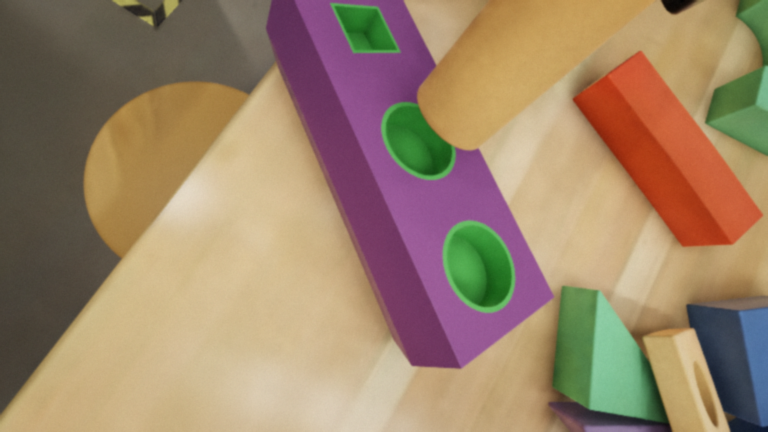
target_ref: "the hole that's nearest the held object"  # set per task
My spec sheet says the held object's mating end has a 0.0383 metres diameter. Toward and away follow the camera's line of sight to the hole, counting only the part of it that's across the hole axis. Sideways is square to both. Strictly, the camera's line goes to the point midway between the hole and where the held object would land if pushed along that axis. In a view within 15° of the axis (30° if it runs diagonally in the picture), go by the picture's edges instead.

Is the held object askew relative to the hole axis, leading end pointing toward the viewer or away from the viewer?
toward
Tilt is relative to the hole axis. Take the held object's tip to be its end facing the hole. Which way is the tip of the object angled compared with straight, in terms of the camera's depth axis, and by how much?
Toward the camera, 8.2°
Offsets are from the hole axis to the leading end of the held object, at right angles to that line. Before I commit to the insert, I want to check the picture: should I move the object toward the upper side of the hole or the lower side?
Move it toward the upper side in the picture.
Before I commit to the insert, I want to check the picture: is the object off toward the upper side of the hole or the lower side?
It's off toward the lower side in the picture.
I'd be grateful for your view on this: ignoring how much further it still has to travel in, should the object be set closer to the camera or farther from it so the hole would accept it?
farther
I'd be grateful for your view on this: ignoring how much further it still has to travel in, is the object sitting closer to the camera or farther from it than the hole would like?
closer
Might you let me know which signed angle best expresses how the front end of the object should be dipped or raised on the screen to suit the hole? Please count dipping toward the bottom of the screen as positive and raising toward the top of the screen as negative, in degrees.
-1.7°
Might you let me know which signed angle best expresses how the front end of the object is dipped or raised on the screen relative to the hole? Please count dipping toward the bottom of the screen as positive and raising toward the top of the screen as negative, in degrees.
+1.7°
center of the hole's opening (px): x=420, y=139
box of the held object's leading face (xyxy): [415, 83, 481, 151]
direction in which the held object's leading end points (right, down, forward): [-0.51, 0.44, 0.74]
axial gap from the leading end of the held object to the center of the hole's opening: 26.4 mm
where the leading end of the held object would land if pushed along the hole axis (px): x=418, y=145
